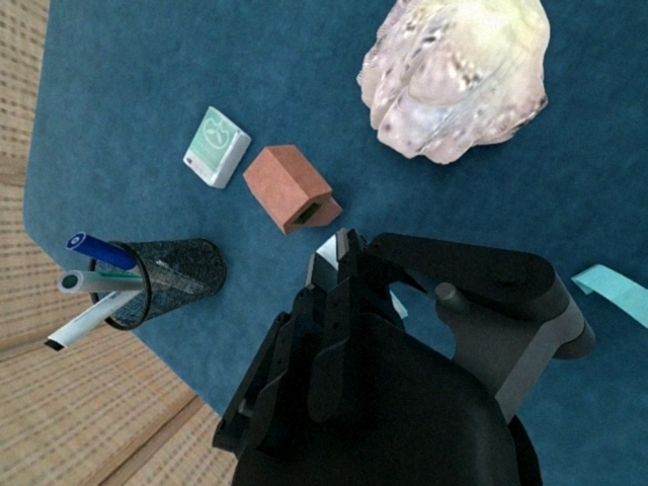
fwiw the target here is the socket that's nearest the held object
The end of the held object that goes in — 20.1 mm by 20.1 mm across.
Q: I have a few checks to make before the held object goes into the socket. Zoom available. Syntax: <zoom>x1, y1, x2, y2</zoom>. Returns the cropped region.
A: <zoom>240, 150, 350, 260</zoom>
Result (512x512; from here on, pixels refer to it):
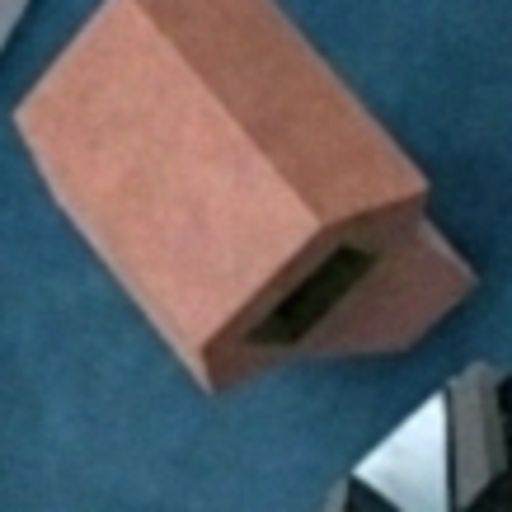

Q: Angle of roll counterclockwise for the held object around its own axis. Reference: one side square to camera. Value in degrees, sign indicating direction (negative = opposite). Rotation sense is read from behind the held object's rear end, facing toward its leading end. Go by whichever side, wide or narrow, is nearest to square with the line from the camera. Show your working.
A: Across its leading end, its midline runs from [371, 451] to [456, 374]
Square to the camera, that would run from [365, 452] to [459, 375]
So it's rolled about 20° counterclockwise
Answer: 20

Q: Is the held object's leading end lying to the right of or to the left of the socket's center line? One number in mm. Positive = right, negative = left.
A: 0.0

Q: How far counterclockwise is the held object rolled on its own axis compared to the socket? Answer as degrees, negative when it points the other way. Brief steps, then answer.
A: Across its leading end, its midline runs from [371, 451] to [456, 374]
Matched to the socket, that would run from [368, 452] to [457, 374]
So it's rolled about 6° counterclockwise
Answer: 6
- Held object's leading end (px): [412, 413]
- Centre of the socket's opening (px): [316, 297]
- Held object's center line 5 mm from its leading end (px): [432, 437]
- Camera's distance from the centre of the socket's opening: 14.3 cm
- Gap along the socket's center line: 22.4 mm
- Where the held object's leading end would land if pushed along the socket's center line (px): [326, 309]
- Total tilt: 0°
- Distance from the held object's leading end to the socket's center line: 8.8 mm
